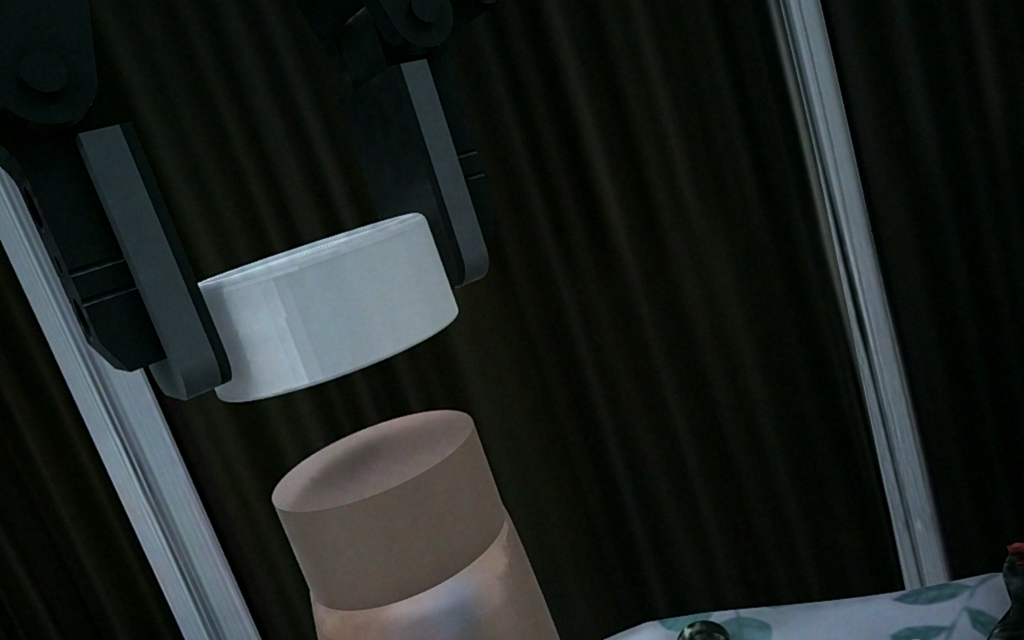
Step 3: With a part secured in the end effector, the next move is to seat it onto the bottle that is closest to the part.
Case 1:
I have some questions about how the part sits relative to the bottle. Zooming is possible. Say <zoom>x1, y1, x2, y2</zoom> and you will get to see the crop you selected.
<zoom>160, 100, 680, 620</zoom>
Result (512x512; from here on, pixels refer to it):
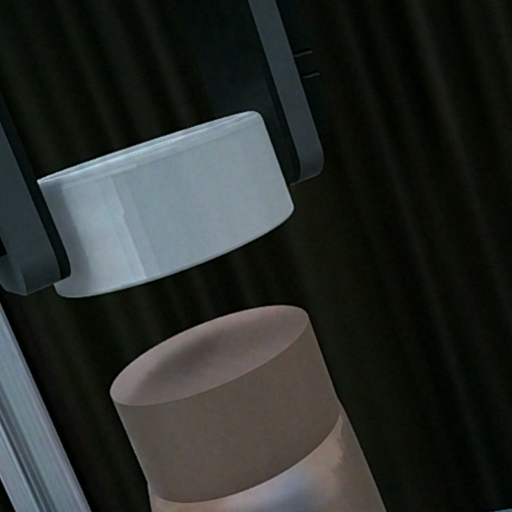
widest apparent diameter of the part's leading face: 251 px
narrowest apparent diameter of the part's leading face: 41 px
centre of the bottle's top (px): x=210, y=350
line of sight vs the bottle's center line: 72°
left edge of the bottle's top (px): x=109, y=391
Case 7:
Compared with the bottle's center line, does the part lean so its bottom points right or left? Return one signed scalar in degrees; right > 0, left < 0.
-1
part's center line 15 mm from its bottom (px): x=148, y=163
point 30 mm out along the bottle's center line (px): x=150, y=193
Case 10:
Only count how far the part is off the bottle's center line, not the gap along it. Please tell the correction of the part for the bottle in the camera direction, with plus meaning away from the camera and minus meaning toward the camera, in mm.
+3 mm
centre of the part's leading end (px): x=179, y=247
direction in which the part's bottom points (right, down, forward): [0.30, 0.93, 0.20]
